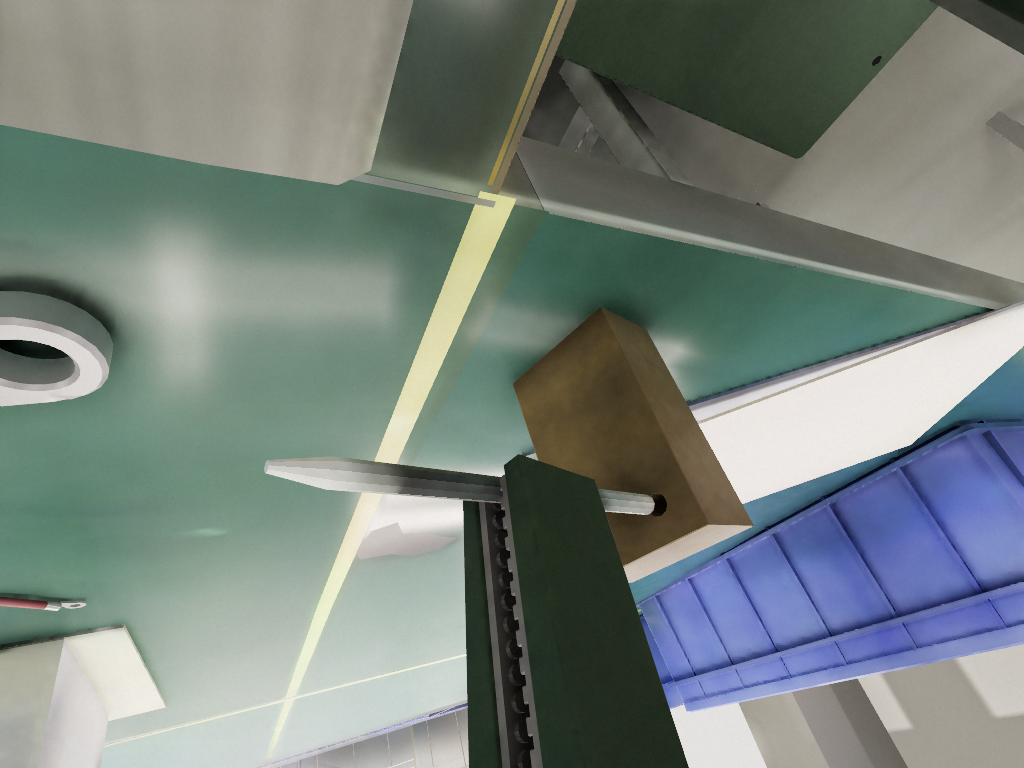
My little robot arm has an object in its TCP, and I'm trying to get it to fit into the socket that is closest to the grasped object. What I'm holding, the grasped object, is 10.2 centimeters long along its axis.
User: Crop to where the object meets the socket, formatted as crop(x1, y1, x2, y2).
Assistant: crop(580, 460, 680, 560)
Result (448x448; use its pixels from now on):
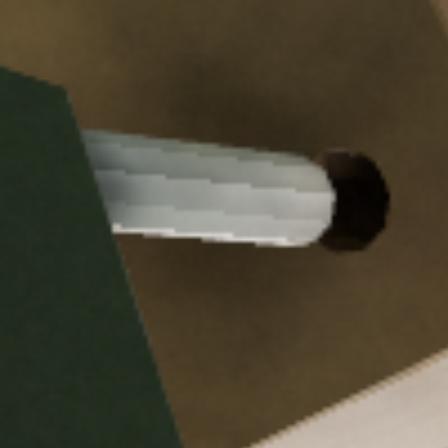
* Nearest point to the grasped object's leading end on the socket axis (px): [336, 199]
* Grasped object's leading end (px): [305, 201]
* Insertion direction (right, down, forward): [0.72, 0.20, 0.67]
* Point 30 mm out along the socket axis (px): [45, 178]

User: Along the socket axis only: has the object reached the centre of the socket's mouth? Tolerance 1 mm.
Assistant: Yes

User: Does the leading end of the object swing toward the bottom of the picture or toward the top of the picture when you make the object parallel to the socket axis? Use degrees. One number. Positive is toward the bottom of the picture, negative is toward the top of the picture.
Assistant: -1
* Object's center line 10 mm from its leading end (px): [210, 191]

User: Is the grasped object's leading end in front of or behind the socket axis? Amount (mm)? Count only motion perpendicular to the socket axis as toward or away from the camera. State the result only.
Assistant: 2.2 mm behind

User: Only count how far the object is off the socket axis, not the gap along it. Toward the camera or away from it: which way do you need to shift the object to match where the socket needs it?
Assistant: Toward
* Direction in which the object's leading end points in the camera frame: [0.74, 0.21, 0.64]
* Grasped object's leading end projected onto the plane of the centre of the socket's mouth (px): [311, 201]
